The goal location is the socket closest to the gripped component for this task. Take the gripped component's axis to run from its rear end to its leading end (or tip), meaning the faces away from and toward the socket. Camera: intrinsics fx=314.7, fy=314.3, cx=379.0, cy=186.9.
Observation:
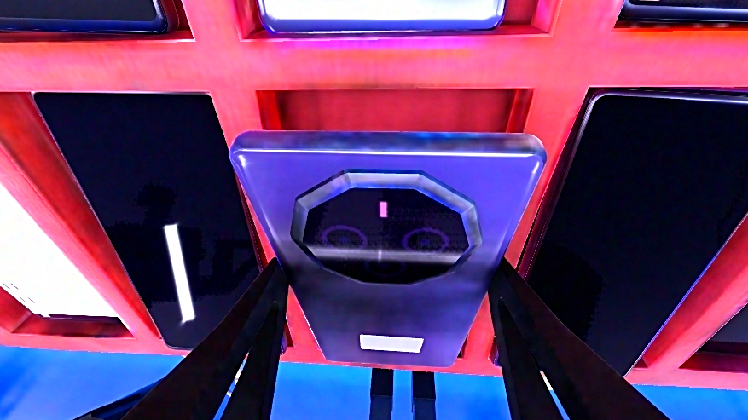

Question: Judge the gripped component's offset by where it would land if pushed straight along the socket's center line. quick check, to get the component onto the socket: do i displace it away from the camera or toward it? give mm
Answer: away from the camera, 2.3 mm
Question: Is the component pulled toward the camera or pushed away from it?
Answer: pulled
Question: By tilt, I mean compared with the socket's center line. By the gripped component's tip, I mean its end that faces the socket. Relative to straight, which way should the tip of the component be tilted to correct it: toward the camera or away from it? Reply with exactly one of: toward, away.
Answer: away
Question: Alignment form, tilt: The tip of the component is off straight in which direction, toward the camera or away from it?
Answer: The tip is off straight by 11° toward the camera.
